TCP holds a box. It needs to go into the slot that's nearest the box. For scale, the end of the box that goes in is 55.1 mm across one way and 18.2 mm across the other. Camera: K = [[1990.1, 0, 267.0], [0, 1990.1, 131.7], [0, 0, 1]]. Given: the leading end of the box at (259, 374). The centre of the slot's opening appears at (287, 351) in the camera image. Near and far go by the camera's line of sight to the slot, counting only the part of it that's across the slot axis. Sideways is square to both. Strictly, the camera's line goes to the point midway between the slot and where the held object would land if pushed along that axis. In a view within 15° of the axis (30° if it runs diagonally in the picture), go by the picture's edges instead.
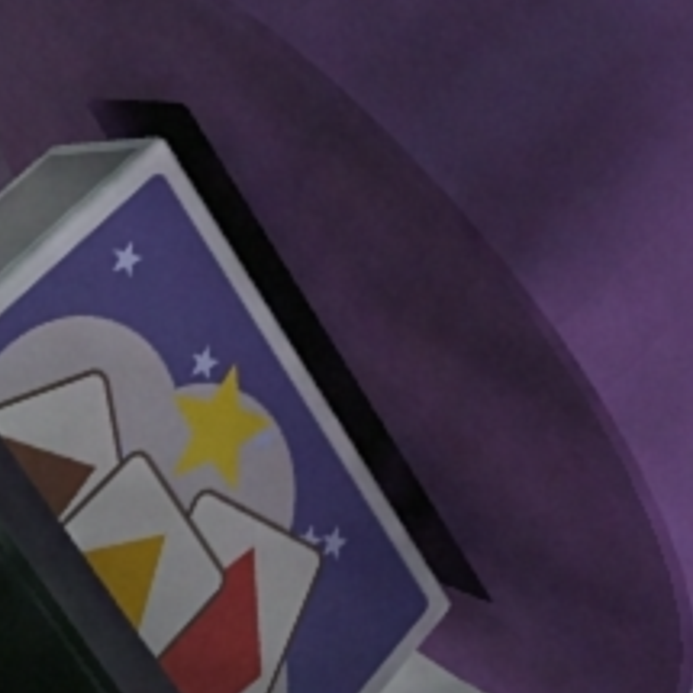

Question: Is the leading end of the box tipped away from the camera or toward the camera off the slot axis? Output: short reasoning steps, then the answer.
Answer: If it were straight, the box would be seen about 72° from end-on
It's seen about 64° from end-on
Its tail end leans 72 - 64 = 8° toward the camera, so its leading end points away from the camera
Answer: away
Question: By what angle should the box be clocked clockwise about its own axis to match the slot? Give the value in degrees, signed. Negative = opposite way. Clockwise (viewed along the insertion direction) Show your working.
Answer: Across its leading end, its midline runs from (109, 136) to (395, 590)
Matched to the slot, that would run from (108, 136) to (397, 591)
So it's rolled about 1° clockwise
Answer: -1
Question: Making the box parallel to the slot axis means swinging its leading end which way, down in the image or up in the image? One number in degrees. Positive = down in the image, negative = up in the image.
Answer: 4
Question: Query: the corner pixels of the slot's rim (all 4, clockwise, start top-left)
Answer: (81, 97), (185, 102), (494, 604), (372, 555)
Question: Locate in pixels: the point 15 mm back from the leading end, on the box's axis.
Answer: (154, 481)
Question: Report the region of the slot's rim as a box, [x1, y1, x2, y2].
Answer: [81, 97, 494, 604]
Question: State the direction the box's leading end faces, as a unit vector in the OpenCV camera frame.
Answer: [0.63, -0.58, 0.52]
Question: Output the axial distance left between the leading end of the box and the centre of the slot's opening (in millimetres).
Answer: 3.8
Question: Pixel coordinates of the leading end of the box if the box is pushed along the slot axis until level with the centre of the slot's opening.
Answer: (287, 349)
